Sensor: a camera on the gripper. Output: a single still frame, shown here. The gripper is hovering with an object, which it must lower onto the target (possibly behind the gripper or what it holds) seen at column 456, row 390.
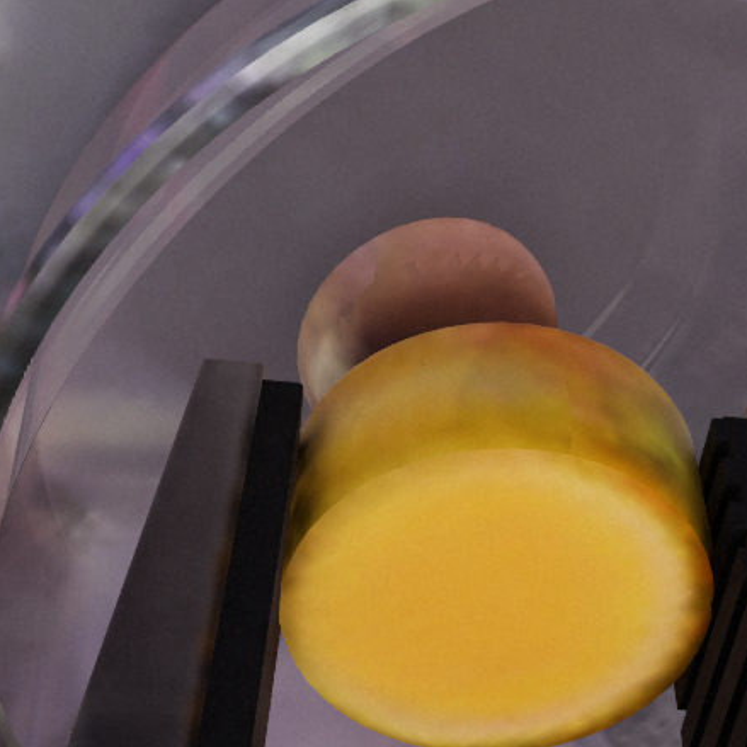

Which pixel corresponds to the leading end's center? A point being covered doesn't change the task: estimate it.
(492, 475)
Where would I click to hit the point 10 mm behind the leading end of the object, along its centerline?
(493, 568)
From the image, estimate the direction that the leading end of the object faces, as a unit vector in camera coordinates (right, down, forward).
[-0.02, -0.48, 0.88]
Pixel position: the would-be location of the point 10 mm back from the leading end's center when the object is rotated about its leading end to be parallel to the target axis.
(535, 562)
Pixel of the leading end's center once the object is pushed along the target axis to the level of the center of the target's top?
(449, 387)
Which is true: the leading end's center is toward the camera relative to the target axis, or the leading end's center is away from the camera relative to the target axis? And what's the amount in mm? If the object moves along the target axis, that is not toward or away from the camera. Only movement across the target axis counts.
0.6 mm toward
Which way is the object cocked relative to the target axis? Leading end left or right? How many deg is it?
17.4° right
